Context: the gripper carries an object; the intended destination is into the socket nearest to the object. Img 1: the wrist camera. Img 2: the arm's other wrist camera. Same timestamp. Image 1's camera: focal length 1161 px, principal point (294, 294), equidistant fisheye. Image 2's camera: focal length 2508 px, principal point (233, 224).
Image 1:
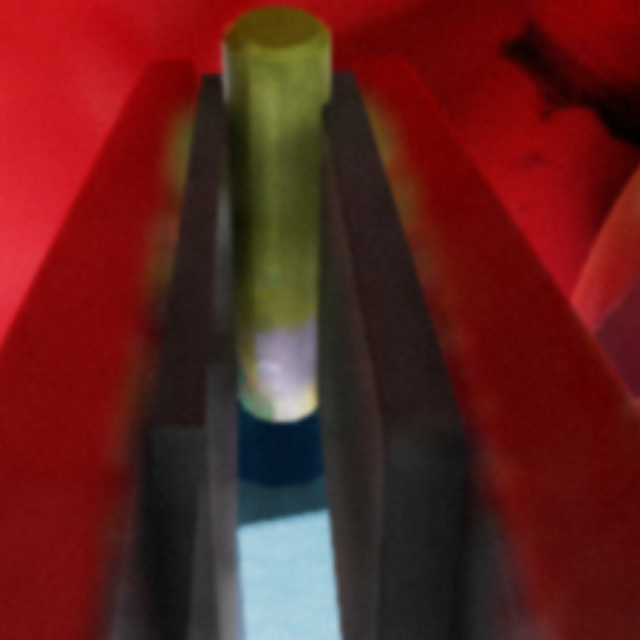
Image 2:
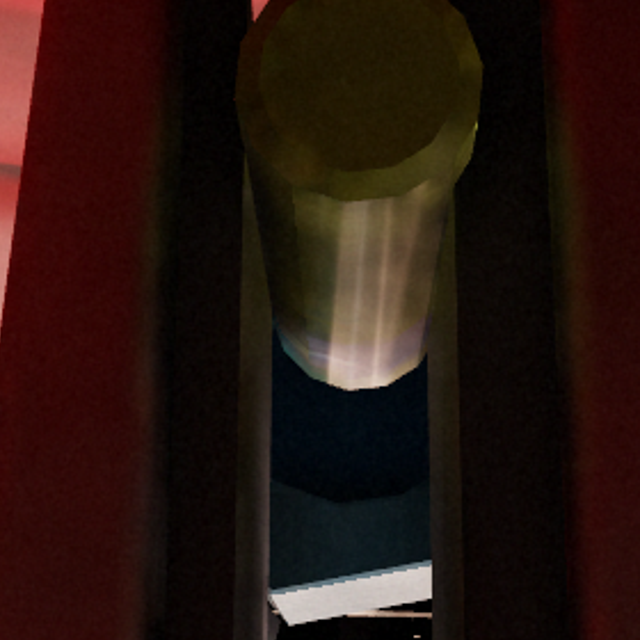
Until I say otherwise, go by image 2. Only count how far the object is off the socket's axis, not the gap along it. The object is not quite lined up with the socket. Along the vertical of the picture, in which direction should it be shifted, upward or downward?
Downward
